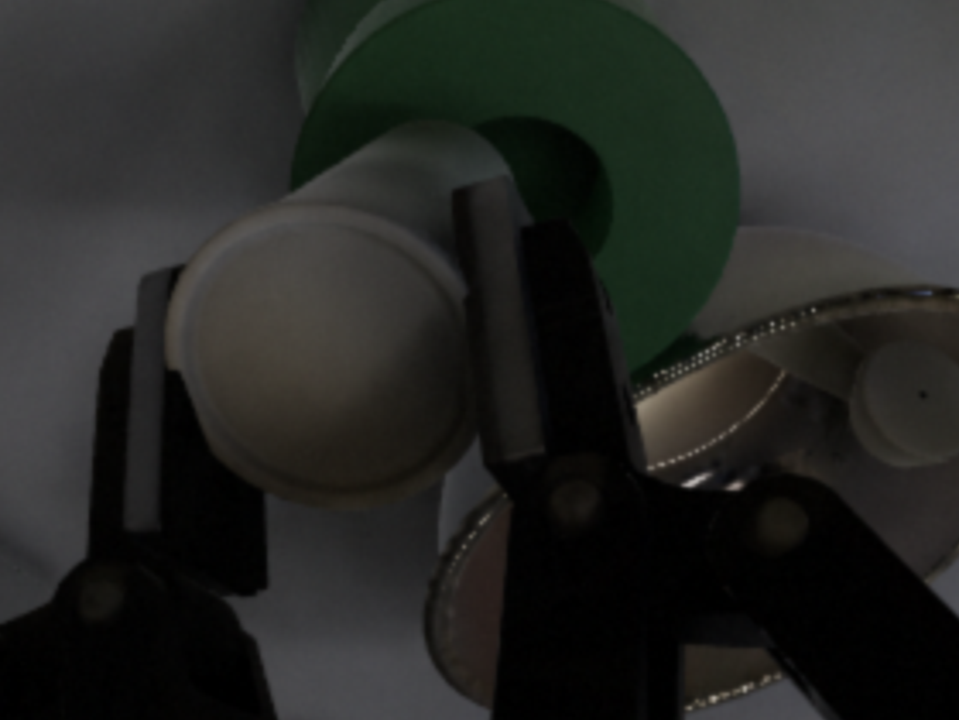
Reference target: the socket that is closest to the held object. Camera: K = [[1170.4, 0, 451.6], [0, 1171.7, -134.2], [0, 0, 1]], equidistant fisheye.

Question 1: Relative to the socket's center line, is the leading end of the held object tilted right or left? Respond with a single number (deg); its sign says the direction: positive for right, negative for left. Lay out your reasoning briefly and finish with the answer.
Leading end at [433, 200]
50 mm back along its center line: [374, 289]
If it were straight, that would be at [420, 330]
The difference has a component of 45.5 px left
At about 7.73 px/mm, that's 45.5 / 7.73 = 5.9 mm
Its back end leans asin(5.9 / 50) = 7° that way, so its leading end points right
So: 7
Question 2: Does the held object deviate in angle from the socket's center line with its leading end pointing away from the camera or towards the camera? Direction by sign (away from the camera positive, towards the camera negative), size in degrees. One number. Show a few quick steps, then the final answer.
Leading end at [433, 200]
50 mm back along its center line: [374, 289]
If it were straight, that would be at [420, 330]
The difference has a component of 38.2 px towards the camera
At about 6.84 px/mm, that's 38.2 / 6.84 = 5.6 mm
Its back end leans asin(5.6 / 50) = 6° that way, so its leading end points away from the camera
So: 6
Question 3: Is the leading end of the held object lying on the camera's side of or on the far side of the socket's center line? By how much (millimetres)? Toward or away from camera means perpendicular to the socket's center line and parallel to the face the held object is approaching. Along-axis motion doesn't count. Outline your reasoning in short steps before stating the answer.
Leading end at [433, 200], socket at [516, 208]
Gap along the axis ≈ 3.4 mm
Pushed straight in, it lands at [434, 194]
Its miss has a component of 14.9 px towards the camera
Scale that way ≈ 5.37 px/mm
Offset = 14.9 / 5.37 = 2.8 mm
So: camera's side, 2.8 mm
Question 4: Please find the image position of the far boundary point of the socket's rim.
[515, 296]
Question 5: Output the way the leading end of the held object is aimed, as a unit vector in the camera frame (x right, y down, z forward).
[0.14, 0.05, 0.99]
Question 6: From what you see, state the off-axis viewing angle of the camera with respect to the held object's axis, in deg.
16 degrees
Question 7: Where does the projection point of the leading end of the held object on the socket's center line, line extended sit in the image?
[517, 215]
